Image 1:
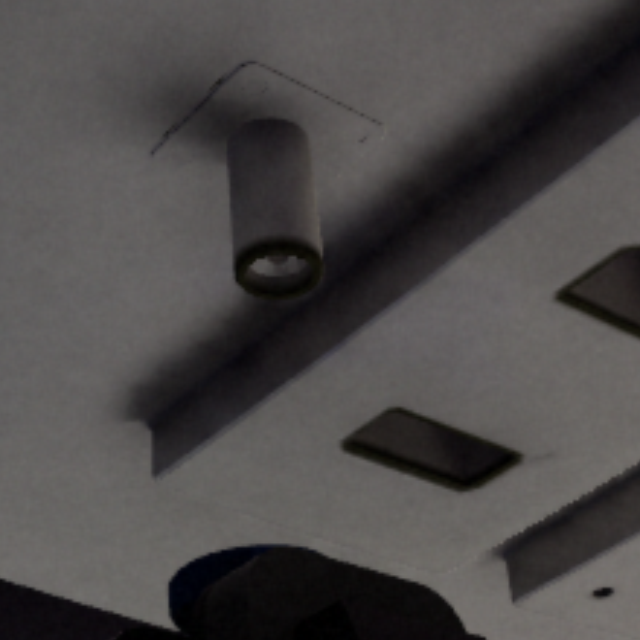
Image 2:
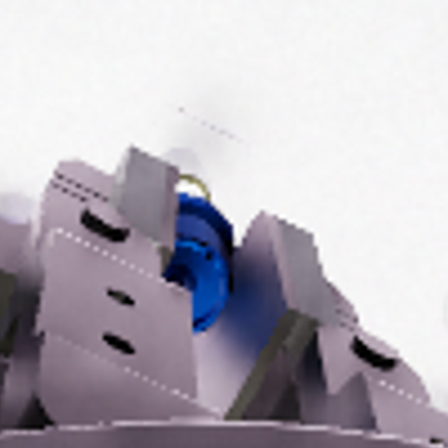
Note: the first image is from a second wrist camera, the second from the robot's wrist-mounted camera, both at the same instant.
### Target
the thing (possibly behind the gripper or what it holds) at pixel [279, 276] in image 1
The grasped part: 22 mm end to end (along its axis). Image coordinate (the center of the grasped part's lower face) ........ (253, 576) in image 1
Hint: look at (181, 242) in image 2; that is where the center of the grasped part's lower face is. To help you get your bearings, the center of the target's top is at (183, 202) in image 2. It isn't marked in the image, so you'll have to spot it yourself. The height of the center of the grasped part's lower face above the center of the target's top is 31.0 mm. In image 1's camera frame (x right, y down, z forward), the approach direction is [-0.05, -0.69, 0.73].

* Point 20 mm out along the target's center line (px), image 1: (291, 459)
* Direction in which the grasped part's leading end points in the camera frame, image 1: [-0.09, -0.73, 0.68]
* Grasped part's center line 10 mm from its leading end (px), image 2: (179, 271)
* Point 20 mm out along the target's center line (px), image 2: (185, 243)
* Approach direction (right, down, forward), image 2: [-0.06, -0.13, 0.99]
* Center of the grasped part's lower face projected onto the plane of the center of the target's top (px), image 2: (178, 179)
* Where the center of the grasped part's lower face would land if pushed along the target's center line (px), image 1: (240, 277)

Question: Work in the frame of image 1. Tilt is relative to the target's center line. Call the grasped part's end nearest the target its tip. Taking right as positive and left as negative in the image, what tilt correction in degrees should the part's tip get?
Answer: 3°

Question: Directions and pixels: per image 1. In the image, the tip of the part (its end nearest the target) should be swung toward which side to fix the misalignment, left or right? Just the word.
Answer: right

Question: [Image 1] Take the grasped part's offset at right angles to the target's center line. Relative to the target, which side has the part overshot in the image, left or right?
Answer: Left

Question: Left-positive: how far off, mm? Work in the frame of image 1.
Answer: 3.6 mm

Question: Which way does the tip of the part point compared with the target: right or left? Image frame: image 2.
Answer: Right
